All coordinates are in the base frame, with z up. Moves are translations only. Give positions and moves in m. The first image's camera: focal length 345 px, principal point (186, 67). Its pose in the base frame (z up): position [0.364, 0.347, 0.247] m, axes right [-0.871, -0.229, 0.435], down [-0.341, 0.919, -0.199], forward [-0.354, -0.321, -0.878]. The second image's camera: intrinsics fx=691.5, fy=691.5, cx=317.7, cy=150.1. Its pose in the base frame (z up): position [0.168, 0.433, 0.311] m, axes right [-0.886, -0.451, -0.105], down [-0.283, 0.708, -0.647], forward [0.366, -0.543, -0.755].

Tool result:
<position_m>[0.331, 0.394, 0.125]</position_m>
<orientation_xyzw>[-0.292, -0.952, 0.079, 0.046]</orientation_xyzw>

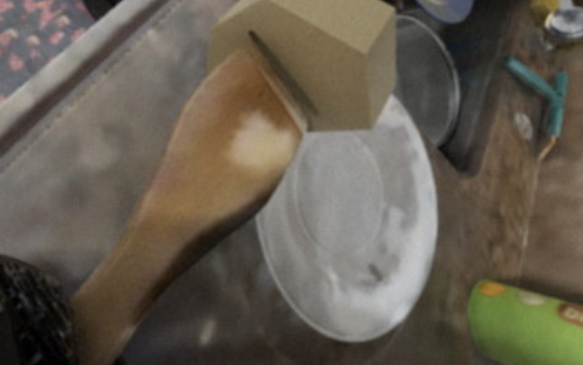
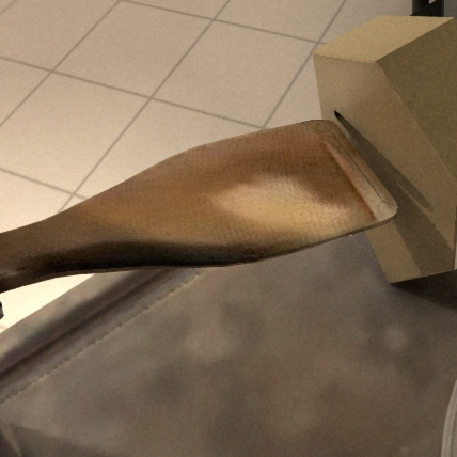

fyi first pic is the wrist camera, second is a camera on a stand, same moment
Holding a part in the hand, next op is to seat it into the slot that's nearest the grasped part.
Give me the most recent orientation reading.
[-0.292, -0.952, 0.079, 0.046]
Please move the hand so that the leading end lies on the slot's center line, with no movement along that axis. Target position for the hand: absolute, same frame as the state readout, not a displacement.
[0.330, 0.395, 0.124]
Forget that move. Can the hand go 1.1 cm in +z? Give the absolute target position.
[0.331, 0.394, 0.136]
